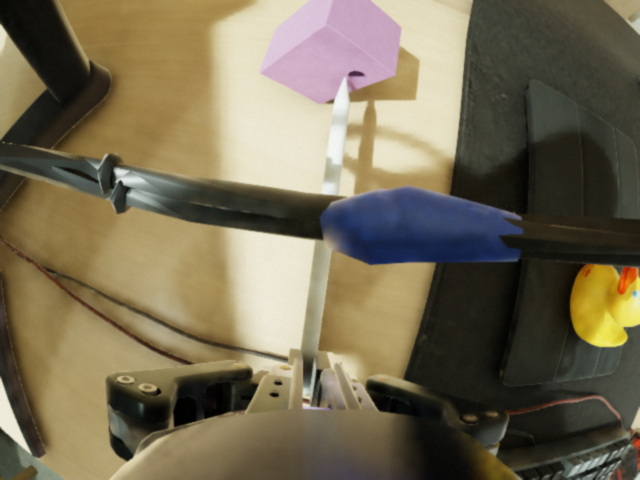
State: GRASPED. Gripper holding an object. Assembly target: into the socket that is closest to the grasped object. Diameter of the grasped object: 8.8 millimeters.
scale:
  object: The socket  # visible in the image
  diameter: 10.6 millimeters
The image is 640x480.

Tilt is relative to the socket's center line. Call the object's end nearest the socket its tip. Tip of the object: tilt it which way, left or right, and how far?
4° to the right
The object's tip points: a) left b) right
a
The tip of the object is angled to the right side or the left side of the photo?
It is angled to the left side.
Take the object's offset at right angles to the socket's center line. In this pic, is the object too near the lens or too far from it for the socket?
Too far
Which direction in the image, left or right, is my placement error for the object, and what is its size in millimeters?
Left, 6.6 mm
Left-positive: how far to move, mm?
-6.6 mm
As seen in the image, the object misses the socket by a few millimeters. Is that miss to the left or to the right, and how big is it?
To the left, 6.6 mm
